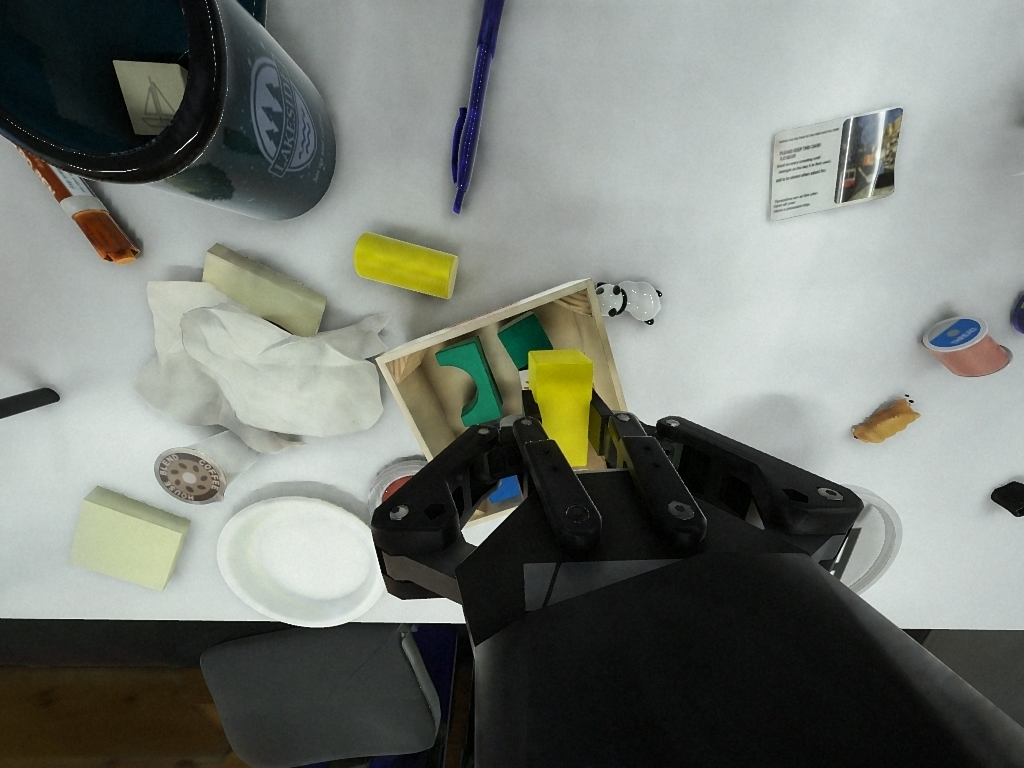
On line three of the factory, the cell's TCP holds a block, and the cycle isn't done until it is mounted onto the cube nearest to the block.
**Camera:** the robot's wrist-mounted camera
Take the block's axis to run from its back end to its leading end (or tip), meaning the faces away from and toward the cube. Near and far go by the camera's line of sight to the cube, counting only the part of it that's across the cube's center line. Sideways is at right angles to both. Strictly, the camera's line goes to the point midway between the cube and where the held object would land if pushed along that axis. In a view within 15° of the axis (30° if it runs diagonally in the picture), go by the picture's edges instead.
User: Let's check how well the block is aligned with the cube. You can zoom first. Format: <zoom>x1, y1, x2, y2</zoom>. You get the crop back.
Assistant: <zoom>480, 310, 650, 480</zoom>
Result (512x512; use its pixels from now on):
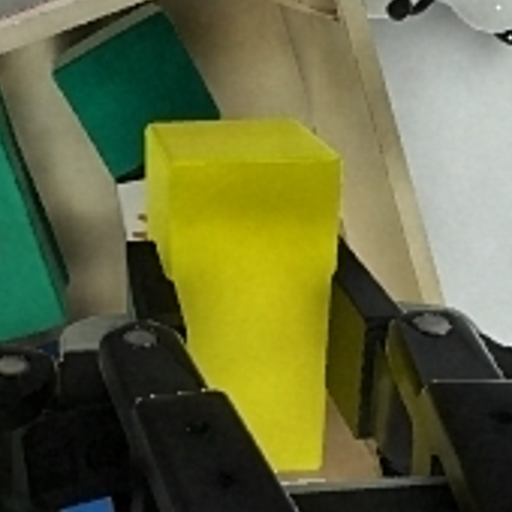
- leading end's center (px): (218, 264)
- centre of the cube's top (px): (190, 232)
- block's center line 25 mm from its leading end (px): (241, 318)
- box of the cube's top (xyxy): [114, 157, 263, 303]
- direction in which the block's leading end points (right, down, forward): [-0.03, -0.33, 0.94]
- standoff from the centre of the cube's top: 32.0 mm
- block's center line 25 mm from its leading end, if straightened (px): (242, 313)
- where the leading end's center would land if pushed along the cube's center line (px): (196, 218)
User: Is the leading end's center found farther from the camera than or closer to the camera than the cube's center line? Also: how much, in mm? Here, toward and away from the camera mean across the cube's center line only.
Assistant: closer, 2.6 mm
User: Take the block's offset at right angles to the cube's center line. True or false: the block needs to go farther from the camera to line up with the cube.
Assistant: True
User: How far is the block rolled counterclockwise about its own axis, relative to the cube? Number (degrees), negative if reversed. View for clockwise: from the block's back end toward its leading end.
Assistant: -9
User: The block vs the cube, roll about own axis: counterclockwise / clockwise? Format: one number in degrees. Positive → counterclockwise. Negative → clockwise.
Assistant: -9
